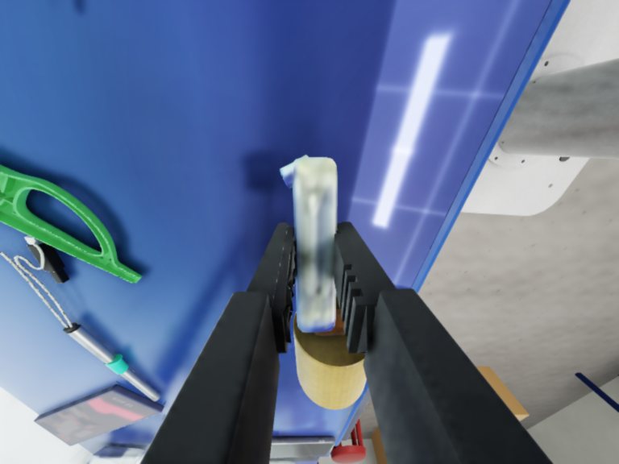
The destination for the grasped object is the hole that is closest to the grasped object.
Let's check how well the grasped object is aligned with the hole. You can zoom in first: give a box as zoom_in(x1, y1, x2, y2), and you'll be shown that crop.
zoom_in(200, 170, 410, 380)
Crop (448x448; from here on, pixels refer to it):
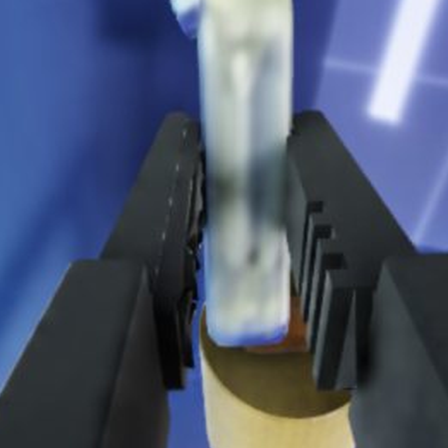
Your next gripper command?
Swing the grasped object's rear end 2.6° right and 17.8° toward the camera, pivoting on its leading end. Shift the grasped object 7 mm right and 4 mm away from the camera. Then slide it straight in.
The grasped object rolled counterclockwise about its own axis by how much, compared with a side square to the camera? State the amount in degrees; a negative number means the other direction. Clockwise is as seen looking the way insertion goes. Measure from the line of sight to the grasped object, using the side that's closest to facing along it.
3.7
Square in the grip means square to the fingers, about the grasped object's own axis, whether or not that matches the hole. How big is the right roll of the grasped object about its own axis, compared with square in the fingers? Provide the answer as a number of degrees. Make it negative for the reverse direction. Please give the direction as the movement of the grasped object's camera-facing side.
1.6
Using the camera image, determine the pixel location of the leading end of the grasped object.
(247, 333)
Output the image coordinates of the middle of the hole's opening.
(285, 322)
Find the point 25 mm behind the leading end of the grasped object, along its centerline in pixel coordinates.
(245, 201)
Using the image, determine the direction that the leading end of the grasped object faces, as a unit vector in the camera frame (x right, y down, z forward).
[0.02, 0.99, 0.16]
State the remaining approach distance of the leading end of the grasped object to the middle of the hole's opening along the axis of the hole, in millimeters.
1 mm
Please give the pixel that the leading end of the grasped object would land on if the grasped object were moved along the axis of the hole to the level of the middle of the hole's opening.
(247, 337)
